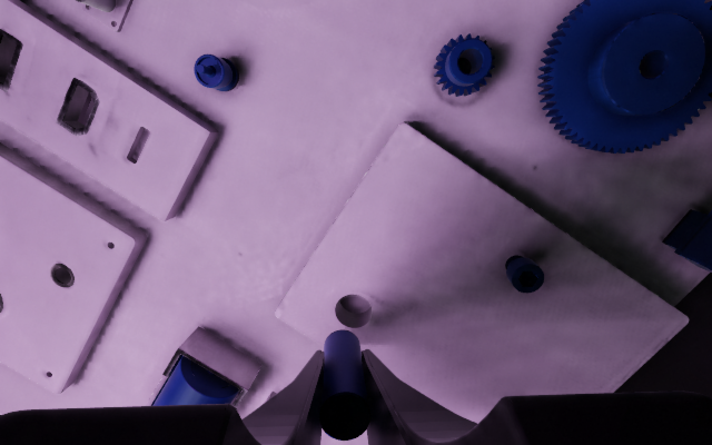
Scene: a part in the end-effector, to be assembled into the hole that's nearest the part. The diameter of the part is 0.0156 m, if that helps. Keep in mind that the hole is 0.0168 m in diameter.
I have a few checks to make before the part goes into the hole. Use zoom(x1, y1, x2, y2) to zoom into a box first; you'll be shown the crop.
zoom(220, 185, 480, 445)
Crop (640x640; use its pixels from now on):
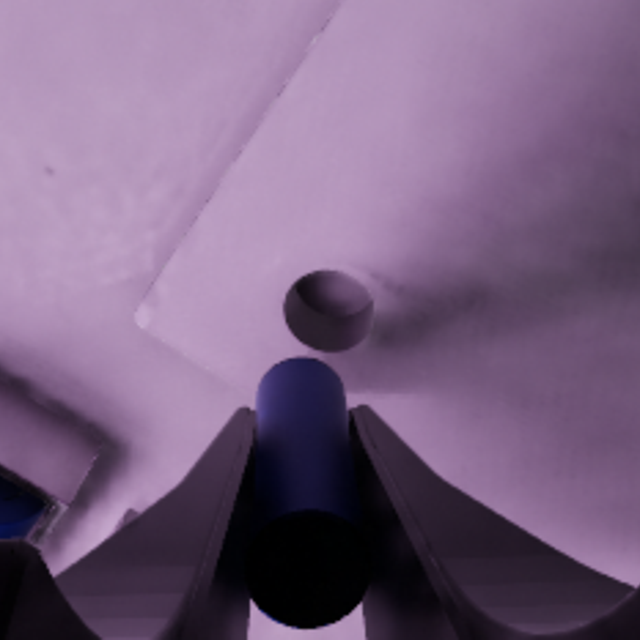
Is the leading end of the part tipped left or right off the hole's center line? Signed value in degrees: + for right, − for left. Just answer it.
-6.4
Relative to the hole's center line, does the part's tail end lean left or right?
right
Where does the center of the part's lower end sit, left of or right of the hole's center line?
left
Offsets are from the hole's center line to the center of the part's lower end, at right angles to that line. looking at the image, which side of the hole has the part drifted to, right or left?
left
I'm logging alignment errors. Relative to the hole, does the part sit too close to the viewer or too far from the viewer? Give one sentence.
It sits too far from the viewer.
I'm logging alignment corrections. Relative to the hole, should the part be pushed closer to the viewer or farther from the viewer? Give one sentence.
It should be pushed closer to the viewer.
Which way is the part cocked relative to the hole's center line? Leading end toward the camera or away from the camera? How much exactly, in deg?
away, 10.7°
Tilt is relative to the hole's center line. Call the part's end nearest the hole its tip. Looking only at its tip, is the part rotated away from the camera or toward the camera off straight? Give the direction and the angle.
Away from the camera, 10.7°
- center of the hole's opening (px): (329, 311)
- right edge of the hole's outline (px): (374, 321)
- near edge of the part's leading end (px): (308, 355)
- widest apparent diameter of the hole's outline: 91 px
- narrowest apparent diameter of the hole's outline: 81 px
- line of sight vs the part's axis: 24.2°
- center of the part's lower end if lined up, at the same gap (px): (320, 355)
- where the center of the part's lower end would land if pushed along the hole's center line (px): (310, 352)
